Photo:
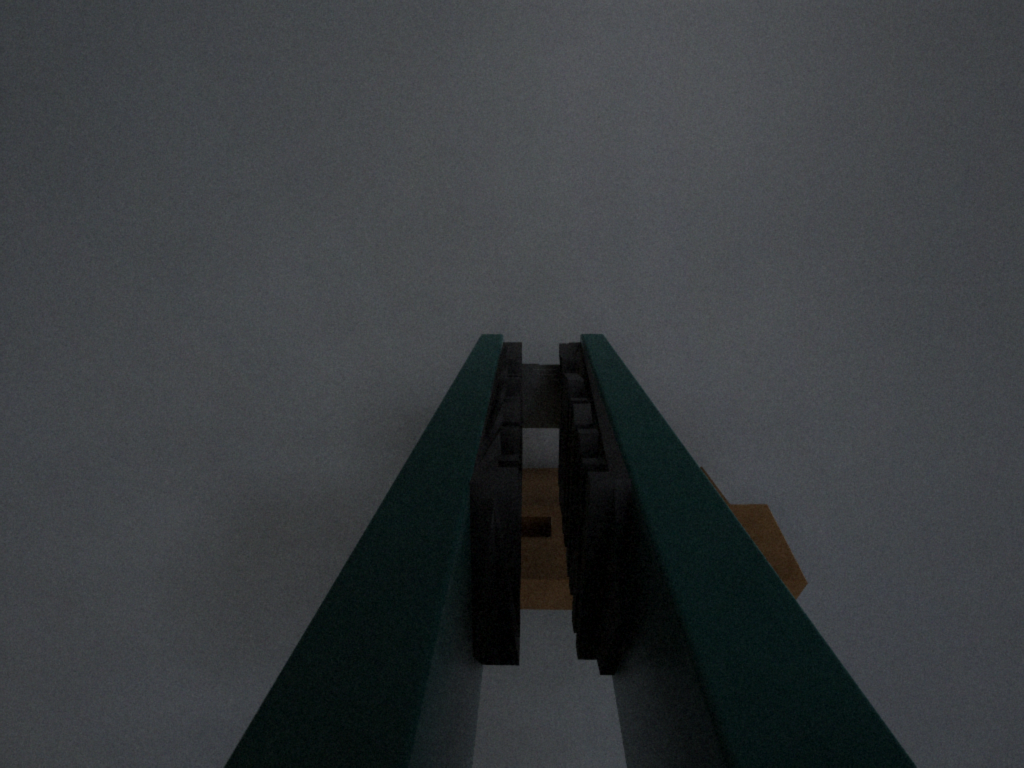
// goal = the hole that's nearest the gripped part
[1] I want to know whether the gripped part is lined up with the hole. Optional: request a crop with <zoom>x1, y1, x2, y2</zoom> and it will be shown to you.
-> <zoom>400, 330, 670, 600</zoom>
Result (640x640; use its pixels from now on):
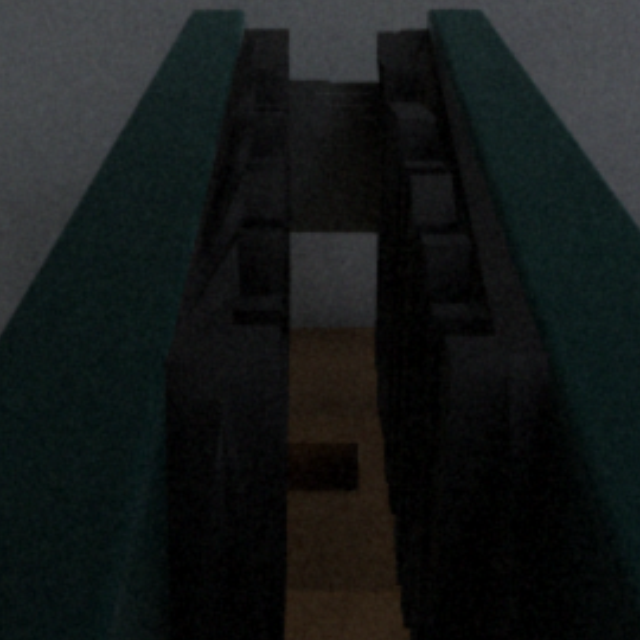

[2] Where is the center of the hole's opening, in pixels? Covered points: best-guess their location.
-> [311, 466]

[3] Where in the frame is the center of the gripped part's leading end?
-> [328, 218]

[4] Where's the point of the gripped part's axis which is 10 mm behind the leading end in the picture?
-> [329, 110]

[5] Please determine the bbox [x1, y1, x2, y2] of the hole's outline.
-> [262, 442, 360, 490]

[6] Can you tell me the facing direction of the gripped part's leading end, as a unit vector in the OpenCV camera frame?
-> [0.02, 0.91, 0.42]

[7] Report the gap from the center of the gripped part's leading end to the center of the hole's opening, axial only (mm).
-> 33 mm

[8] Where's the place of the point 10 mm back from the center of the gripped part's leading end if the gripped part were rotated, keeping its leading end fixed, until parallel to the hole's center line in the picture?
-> [326, 125]

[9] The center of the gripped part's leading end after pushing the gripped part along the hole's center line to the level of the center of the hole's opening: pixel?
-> [334, 448]

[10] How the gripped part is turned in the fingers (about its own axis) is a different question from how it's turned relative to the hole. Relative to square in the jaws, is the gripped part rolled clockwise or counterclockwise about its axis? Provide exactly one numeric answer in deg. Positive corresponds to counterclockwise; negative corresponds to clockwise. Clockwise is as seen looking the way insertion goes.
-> 0

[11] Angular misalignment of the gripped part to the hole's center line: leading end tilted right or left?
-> Left

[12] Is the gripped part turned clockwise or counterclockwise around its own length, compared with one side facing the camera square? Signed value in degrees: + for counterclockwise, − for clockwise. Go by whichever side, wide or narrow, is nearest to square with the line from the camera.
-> 1

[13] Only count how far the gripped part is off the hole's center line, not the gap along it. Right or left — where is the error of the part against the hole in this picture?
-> Right

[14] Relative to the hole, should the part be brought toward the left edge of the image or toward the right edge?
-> It should be brought toward the left edge.

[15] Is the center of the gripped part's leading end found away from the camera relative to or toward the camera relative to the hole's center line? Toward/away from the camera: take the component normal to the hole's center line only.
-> Away

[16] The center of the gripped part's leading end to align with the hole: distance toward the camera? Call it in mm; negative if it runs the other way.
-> 2

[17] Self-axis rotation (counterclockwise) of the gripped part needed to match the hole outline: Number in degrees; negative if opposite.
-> 1

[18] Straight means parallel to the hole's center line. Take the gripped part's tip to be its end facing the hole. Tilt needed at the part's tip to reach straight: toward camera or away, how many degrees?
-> Away, 13°

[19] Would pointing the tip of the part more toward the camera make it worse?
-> Yes
